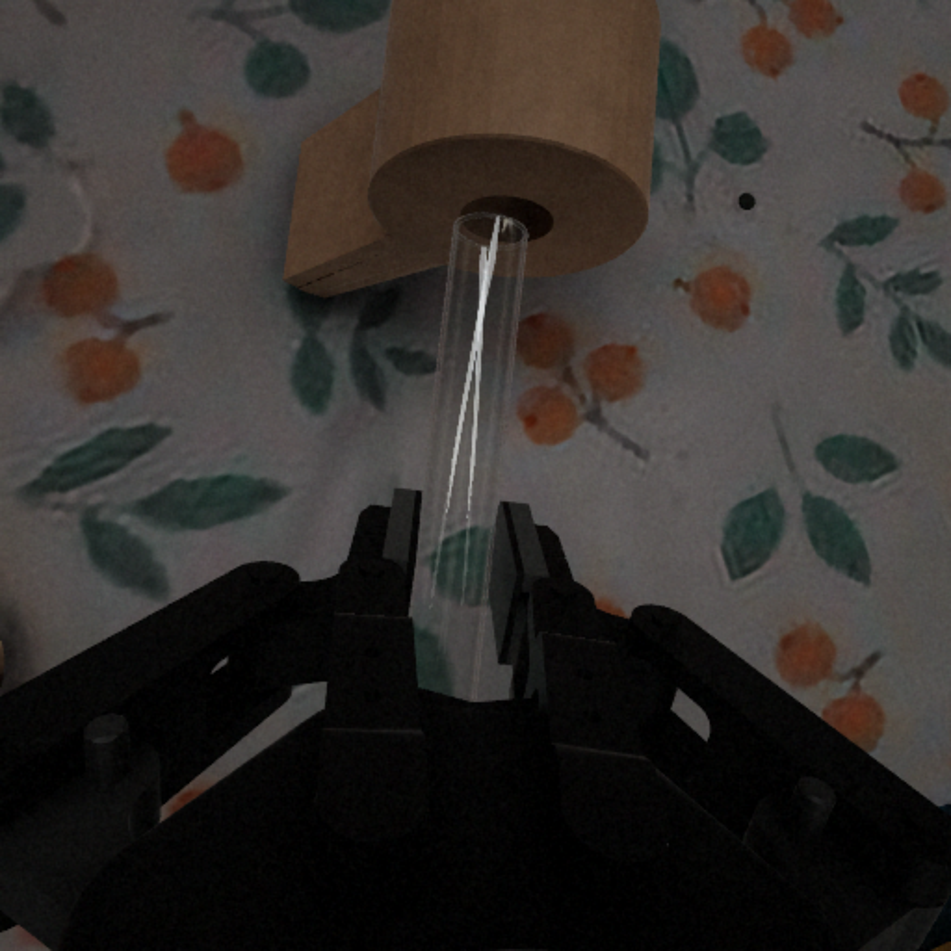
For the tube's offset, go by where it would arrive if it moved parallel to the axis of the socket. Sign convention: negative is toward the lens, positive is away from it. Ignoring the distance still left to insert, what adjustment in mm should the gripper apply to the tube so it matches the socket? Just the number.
-3.4

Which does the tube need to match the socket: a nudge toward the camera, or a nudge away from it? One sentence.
It needs a nudge toward the camera.

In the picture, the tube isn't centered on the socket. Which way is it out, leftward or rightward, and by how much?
Leftward, 3.8 mm

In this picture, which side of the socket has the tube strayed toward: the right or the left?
It has strayed toward the left.
